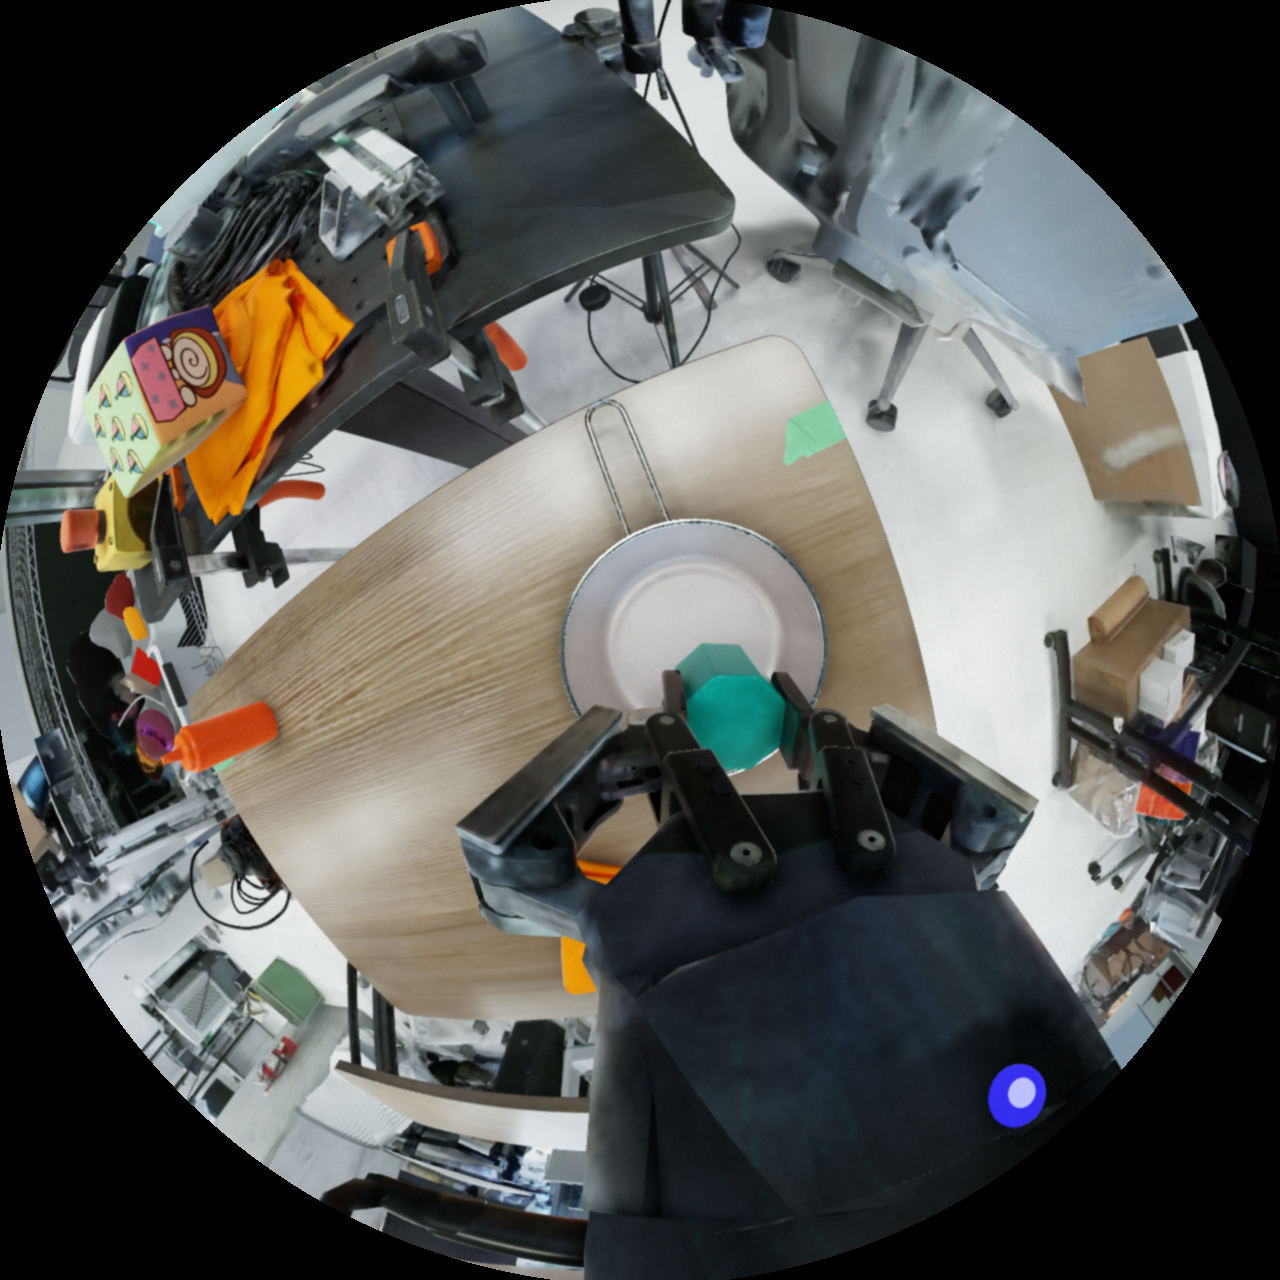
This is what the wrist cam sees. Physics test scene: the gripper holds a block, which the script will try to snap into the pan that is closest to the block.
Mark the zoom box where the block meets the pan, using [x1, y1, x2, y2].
[460, 350, 960, 850]
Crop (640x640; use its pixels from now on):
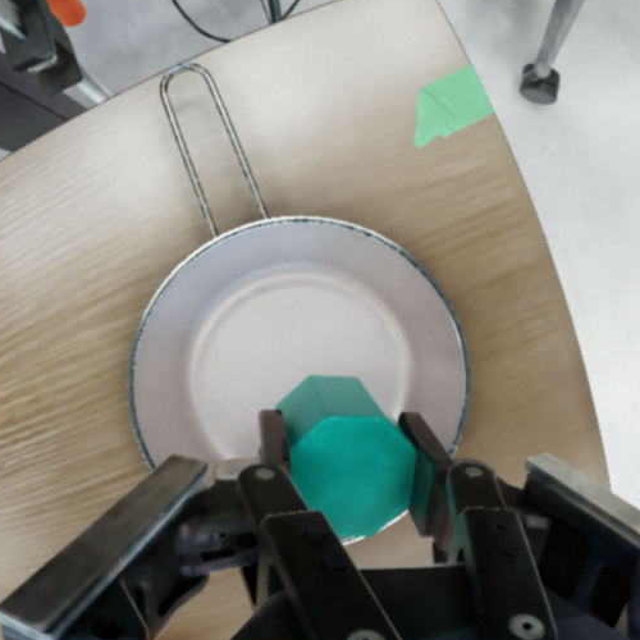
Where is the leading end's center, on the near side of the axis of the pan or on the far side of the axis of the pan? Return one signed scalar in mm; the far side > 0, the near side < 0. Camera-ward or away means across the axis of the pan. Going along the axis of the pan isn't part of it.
6
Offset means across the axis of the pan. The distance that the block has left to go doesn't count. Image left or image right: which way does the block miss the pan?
Image right
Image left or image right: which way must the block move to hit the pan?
Image left
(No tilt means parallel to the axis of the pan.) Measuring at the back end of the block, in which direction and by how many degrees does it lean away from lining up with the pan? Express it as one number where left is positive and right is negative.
-2°
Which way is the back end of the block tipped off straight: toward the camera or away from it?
The back end is tipped away from the camera.
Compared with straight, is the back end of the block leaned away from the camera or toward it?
Away from the camera
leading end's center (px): (329, 427)
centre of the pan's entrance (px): (301, 396)
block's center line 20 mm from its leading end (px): (339, 450)
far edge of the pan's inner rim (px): (339, 541)
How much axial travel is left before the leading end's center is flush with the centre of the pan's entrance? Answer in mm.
Unclear when looking along the axis: roughly 16 to 39 mm. A look from the side would settle it.
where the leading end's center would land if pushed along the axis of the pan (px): (322, 405)
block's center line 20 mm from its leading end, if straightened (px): (335, 446)
